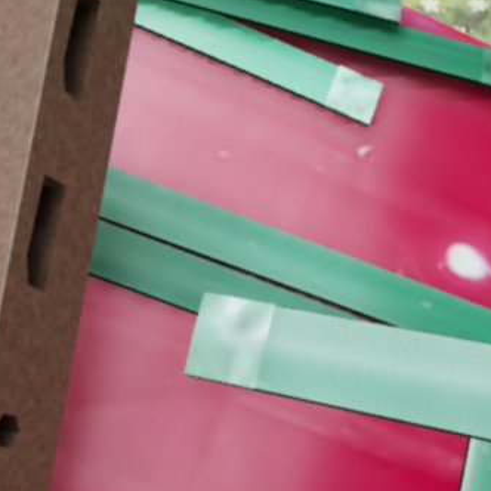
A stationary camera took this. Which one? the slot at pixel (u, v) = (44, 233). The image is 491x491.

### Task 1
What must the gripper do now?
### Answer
Tilt the held object's back end 7 deg up in the image and 7 deg closer to the camera, pivoting on its leading end. Shift the held object 17 mm up in the image and 10 mm closer to the camera. Then guide it straight in.
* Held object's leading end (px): (194, 333)
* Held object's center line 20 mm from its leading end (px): (297, 353)
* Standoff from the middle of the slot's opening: 27 mm
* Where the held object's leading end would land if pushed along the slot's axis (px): (77, 324)
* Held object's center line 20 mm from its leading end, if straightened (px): (294, 340)
